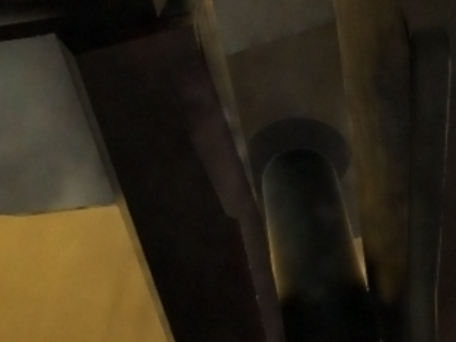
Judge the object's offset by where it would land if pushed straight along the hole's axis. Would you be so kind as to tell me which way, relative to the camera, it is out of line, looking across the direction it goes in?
Away from the camera
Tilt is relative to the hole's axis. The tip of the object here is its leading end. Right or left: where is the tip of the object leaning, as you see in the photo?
left
